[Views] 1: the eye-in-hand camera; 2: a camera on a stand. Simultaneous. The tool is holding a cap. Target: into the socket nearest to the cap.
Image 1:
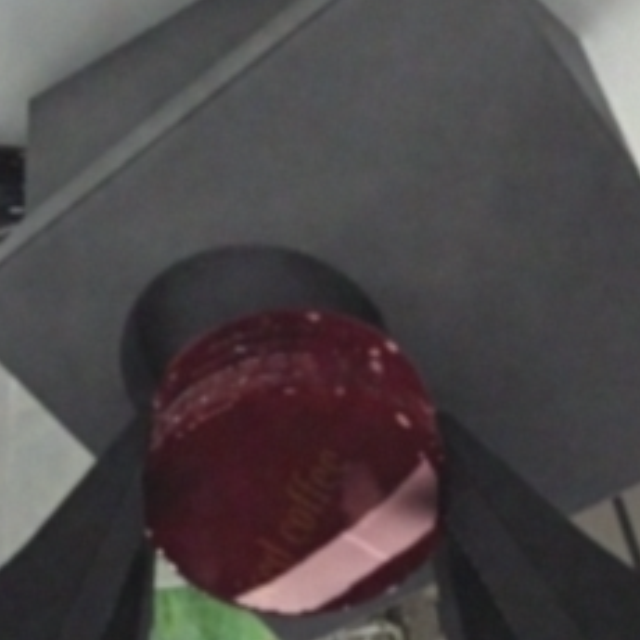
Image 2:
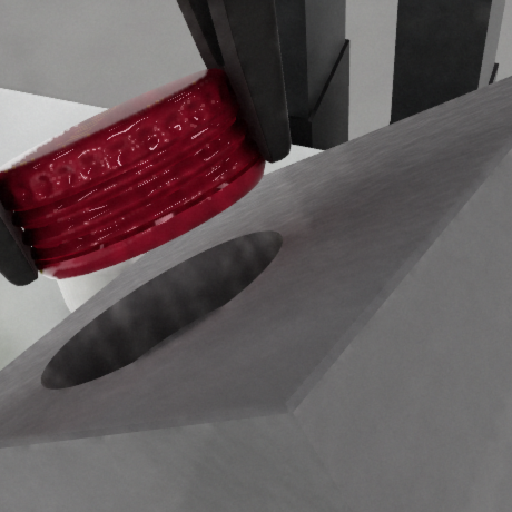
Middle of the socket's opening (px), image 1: (255, 369)
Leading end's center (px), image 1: (290, 416)
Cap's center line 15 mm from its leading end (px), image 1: (295, 501)
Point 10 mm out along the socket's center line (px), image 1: (249, 410)
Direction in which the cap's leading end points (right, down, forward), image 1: [0.01, -0.39, 0.92]
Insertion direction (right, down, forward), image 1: [0.10, -0.34, 0.94]
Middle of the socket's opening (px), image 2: (160, 305)
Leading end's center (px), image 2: (155, 222)
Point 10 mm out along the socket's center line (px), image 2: (126, 250)
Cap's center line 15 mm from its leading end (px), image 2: (110, 131)
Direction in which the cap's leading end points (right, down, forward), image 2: [0.40, 0.85, 0.33]
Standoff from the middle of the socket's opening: 11.4 mm
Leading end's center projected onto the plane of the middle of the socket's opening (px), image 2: (193, 284)
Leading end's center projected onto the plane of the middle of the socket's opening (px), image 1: (293, 368)
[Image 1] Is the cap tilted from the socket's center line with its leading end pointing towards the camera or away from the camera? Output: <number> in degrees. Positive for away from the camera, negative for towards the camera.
-2
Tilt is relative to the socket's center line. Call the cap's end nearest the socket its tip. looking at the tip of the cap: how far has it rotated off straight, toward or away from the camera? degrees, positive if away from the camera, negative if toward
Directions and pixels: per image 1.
-2°
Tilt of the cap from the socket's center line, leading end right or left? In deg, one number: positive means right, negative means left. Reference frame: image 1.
-5
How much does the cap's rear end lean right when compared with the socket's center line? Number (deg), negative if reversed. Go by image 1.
5
